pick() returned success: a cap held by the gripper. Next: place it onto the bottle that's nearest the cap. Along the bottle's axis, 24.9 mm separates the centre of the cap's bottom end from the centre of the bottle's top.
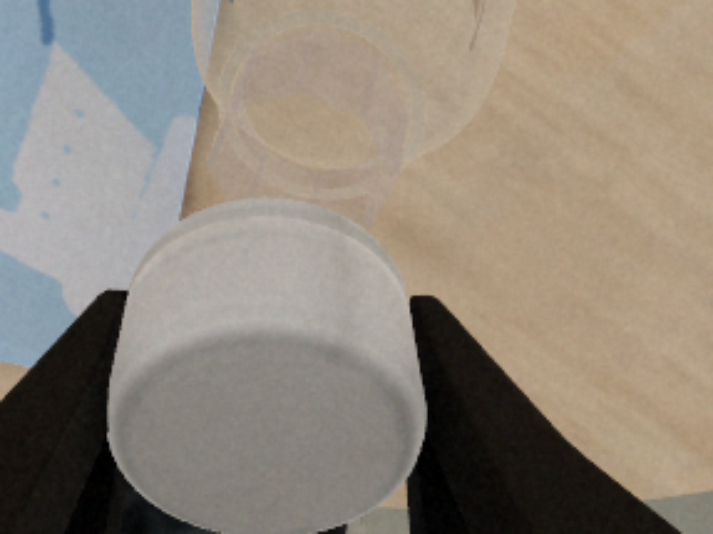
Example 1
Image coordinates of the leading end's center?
[267, 297]

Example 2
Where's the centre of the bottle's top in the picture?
[300, 168]

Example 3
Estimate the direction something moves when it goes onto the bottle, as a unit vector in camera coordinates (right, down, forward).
[0.19, -0.50, 0.84]

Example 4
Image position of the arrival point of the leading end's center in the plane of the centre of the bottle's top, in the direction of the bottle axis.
[300, 180]

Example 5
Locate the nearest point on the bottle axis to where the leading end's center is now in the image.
[267, 284]

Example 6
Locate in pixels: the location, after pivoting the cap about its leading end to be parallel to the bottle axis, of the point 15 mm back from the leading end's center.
[241, 392]

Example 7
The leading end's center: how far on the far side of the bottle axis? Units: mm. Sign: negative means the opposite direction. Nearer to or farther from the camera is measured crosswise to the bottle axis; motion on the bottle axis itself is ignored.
2.0

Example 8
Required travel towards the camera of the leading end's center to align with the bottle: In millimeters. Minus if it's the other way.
2.0

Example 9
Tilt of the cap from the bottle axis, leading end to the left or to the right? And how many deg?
10° left

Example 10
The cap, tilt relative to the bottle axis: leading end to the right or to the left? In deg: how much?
10° left
